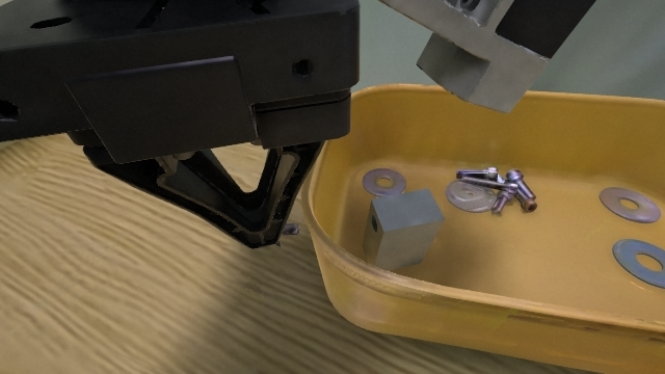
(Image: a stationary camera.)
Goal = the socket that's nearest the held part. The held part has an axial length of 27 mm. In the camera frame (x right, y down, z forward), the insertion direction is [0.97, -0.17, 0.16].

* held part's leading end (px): (299, 228)
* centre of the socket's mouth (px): (374, 223)
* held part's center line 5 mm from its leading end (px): (288, 229)
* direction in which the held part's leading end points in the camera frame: [0.95, -0.01, 0.30]
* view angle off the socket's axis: 75°
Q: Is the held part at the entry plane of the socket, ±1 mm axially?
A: no
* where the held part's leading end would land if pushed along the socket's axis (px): (371, 214)
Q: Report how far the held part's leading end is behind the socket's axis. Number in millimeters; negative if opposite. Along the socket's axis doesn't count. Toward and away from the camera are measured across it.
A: +1.2
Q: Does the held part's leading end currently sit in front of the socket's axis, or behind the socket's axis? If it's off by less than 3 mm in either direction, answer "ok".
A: ok
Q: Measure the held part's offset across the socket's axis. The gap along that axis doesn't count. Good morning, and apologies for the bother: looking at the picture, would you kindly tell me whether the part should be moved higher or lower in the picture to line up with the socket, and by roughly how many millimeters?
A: Lower, by 4.3 mm
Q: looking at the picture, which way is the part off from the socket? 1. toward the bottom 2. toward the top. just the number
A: 2
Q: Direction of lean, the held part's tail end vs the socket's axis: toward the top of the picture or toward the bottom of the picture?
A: up
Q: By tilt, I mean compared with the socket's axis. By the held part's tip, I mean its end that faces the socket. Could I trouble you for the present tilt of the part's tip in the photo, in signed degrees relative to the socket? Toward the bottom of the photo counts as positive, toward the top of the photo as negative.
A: +8°
